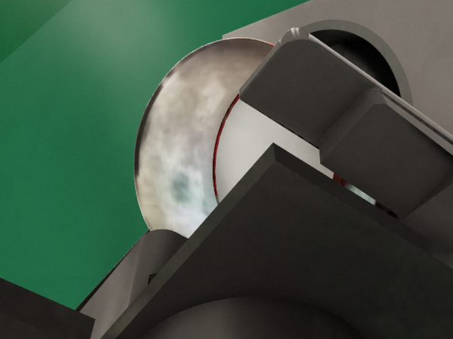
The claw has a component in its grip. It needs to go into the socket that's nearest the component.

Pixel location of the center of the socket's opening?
(312, 128)
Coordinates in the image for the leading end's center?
(289, 161)
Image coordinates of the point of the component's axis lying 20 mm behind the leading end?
(256, 156)
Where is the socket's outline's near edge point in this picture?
(401, 141)
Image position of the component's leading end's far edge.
(216, 146)
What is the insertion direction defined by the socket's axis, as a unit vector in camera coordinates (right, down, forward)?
[0.72, 0.19, 0.67]
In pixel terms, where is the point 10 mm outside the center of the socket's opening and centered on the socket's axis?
(295, 125)
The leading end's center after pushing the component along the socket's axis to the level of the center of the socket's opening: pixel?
(300, 163)
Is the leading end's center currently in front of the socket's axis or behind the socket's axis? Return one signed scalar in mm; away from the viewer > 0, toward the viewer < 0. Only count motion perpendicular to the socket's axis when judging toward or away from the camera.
+3.4
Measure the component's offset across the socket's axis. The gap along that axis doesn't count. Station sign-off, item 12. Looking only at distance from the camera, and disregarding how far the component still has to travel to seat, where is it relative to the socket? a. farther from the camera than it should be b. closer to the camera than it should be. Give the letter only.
a
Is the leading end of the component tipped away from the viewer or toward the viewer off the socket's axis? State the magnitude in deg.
Away, 6 degrees
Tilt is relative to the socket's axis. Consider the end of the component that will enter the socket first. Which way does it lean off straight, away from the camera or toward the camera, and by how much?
Away from the camera, 6°
